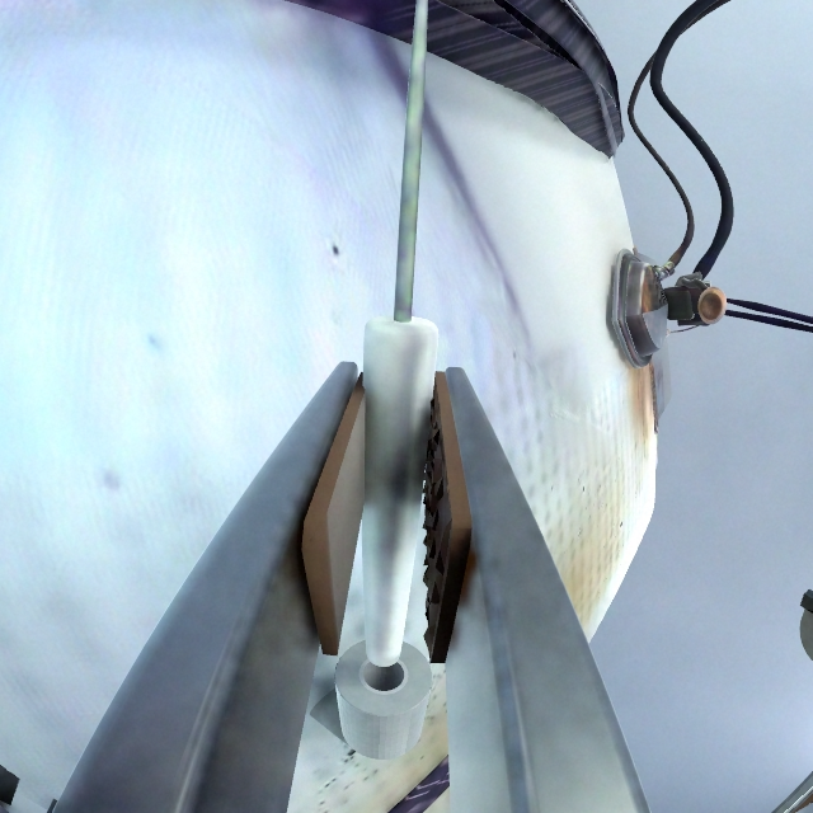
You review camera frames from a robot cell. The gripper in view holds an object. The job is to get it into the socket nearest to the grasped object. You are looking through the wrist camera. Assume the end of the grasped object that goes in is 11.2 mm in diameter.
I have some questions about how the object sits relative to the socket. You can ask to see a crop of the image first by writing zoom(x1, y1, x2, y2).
zoom(310, 580, 460, 730)
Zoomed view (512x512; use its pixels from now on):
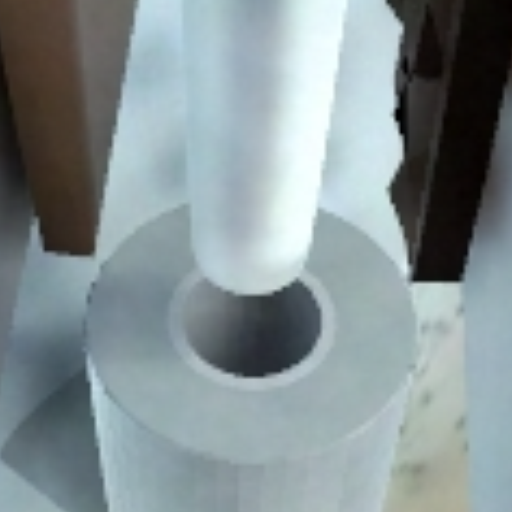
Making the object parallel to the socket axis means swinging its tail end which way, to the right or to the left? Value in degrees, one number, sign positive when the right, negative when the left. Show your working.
Leading end at x=250, y=254
20 mm back along its center line: x=256, y=120
If it were straight, that would be at x=255, y=116
The difference has a component of 1.5 px to the right
At about 12.99 px/mm, that's 1.5 / 12.99 = 0.1 mm
Its tail end leans asin(0.1 / 20) = 0° that way
=> 0
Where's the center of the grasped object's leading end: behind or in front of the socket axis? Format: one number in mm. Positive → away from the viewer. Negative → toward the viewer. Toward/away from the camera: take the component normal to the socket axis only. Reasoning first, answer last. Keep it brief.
Leading end at x=250, y=254, socket at x=251, y=319
Gap along the axis ≈ 15.2 mm
Pushed straight in, it lands at x=246, y=339
Its miss has a component of 20.0 px toward the viewer
Scale that way ≈ 8.51 px/mm
Offset = 20.0 / 8.51 = 2.4 mm
=> -2.4
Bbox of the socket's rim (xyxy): [181, 263, 322, 377]
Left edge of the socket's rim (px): x=180, y=315
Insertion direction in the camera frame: [-0.06, 0.92, 0.38]
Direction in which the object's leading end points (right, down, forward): [-0.06, 0.91, 0.40]
